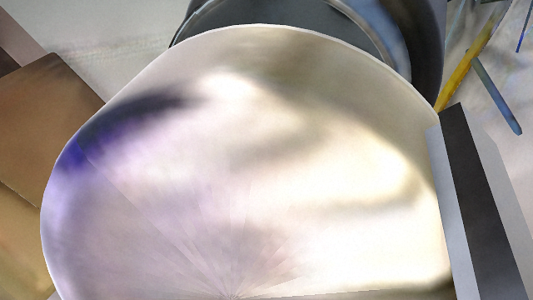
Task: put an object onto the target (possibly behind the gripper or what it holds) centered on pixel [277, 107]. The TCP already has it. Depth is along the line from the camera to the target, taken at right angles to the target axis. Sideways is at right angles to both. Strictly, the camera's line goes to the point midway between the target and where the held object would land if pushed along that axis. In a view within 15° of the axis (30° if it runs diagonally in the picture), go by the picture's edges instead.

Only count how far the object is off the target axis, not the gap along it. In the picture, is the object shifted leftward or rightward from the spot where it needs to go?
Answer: It's shifted rightward.
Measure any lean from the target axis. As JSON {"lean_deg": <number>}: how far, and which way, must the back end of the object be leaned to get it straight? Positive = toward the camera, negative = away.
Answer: {"lean_deg": 5.6}
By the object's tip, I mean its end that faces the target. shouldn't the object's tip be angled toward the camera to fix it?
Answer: no
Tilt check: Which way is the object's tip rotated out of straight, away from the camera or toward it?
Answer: The tip is rotated 5.6° toward the camera.
